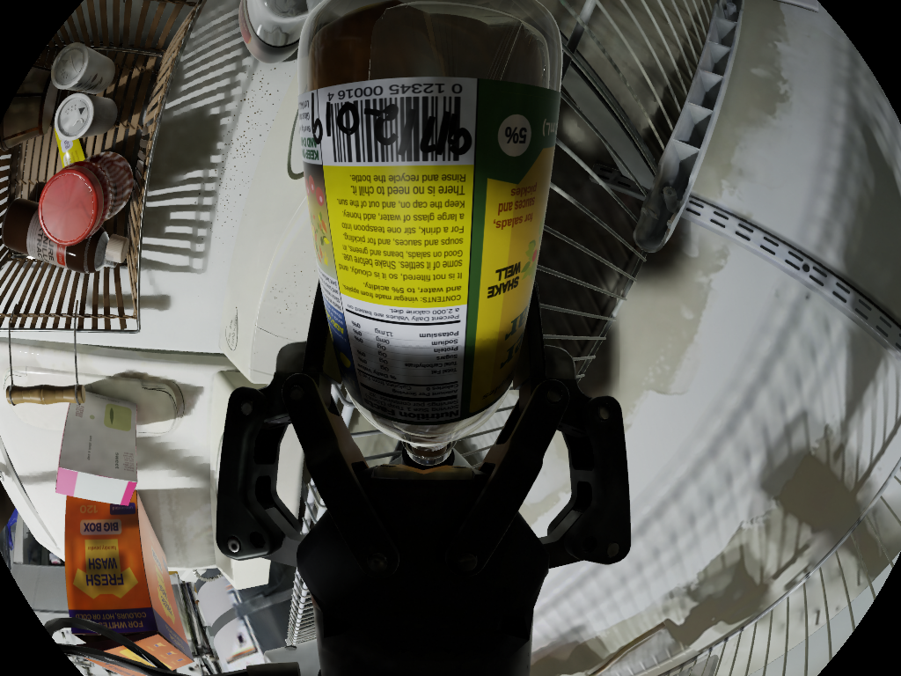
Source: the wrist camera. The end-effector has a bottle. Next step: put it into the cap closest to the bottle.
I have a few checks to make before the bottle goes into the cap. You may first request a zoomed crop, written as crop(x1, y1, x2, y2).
crop(330, 310, 550, 530)
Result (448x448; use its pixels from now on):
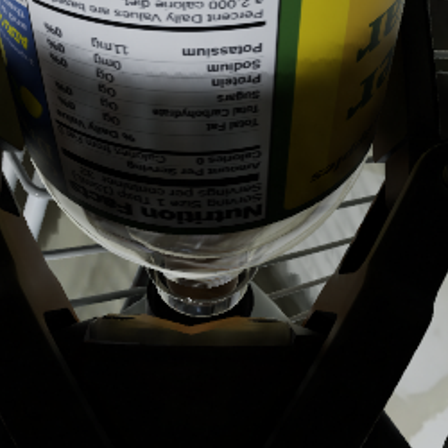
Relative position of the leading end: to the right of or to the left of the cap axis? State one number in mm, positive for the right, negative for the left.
-0.4
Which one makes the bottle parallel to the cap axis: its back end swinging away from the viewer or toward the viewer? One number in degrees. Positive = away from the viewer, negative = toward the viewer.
+7
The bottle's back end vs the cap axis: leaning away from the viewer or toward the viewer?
Toward
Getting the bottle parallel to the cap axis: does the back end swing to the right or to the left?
Right
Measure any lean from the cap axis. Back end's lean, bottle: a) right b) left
b
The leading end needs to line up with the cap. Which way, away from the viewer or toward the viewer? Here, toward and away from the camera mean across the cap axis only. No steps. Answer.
Away
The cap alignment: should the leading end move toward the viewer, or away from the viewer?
Away
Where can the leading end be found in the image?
(202, 278)
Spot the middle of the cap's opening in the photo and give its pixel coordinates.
(200, 294)
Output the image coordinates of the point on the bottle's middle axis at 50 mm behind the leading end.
(200, 151)
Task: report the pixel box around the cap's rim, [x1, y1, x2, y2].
[151, 257, 249, 334]
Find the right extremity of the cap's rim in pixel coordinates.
(249, 302)
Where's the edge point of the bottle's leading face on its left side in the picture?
(156, 272)
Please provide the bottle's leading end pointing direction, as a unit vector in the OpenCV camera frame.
[-0.04, 0.77, 0.63]
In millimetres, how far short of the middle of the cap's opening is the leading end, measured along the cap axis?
9.8 mm
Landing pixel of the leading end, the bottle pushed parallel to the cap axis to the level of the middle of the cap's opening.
(198, 300)
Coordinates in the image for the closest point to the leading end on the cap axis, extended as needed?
(204, 272)
